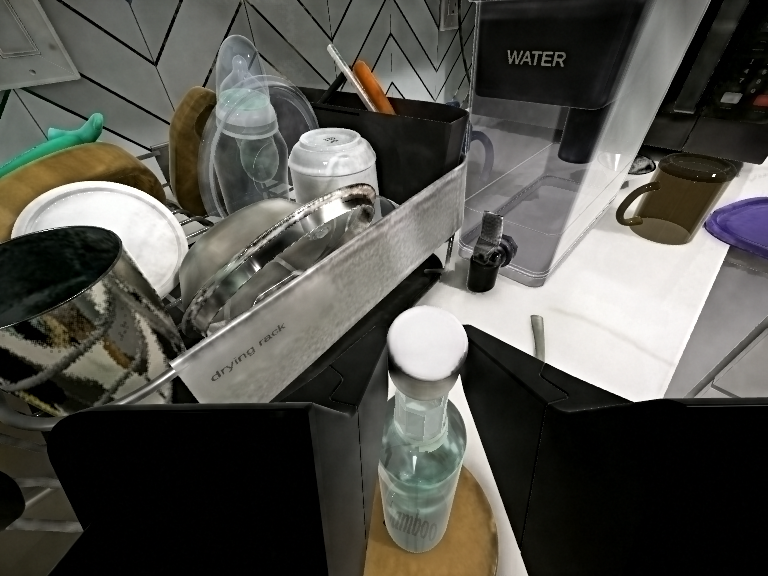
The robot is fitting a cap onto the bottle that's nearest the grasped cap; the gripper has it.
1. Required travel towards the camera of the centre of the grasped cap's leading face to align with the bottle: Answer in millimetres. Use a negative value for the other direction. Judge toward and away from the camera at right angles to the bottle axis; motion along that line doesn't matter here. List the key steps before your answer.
Bottom at (423,365), bottle at (422,391)
Gap along the axis ≈ 8.0 mm
Pushed straight on, it lands at (422,379)
Its miss has a component of 11.9 px further from the camera
Scale that way ≈ 2.59 px/mm
Offset = 11.9 / 2.59 = 4.6 mm
Answer: 4.6

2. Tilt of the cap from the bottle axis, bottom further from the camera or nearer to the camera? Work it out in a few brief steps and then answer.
If it were straight, the cap would be seen about 36° from end-on
It's seen about 19° from end-on
Its top leans 36 - 19 = 17° nearer to the camera, so its bottom points further from the camera
Answer: further

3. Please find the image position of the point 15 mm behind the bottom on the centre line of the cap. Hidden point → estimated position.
(425,348)

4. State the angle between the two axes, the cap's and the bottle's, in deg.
17°
